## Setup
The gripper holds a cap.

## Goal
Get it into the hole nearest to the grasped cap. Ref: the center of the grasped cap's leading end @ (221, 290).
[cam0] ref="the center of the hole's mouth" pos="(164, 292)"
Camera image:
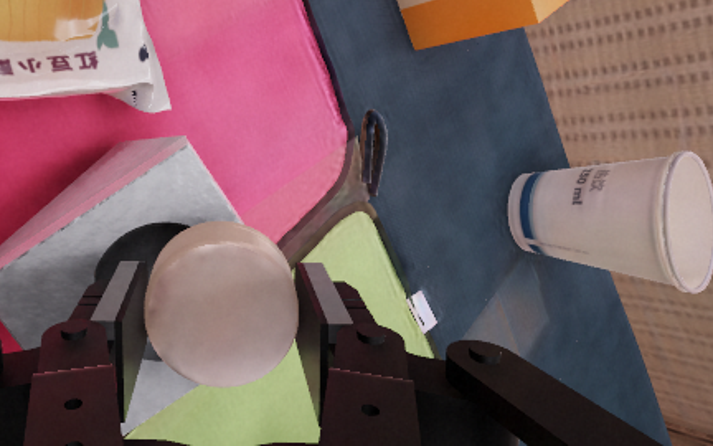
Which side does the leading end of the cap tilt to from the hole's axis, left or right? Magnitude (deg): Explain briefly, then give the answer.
Leading end at (221, 290)
10 mm back along its center line: (220, 306)
If it were straight, that would be at (225, 305)
The difference has a component of 4.8 px left
At about 3.78 px/mm, that's 4.8 / 3.78 = 1.3 mm
Its back end leans asin(1.3 / 10) = 7° that way, so its leading end points right
Final answer: Right, 7°
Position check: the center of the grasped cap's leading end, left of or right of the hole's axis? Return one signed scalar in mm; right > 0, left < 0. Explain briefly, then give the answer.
Leading end at (221, 290), hole at (164, 292)
Gap along the axis ≈ 5.3 mm
Pushed straight in, it lands at (219, 282)
Its miss has a component of 56.0 px right
Scale that way ≈ 3.45 px/mm
Offset = 56.0 / 3.45 = 16.2 mm
Final answer: 16.2
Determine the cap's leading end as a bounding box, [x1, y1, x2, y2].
[150, 220, 293, 358]
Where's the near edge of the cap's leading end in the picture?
(210, 220)
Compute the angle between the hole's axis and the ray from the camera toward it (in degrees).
23°
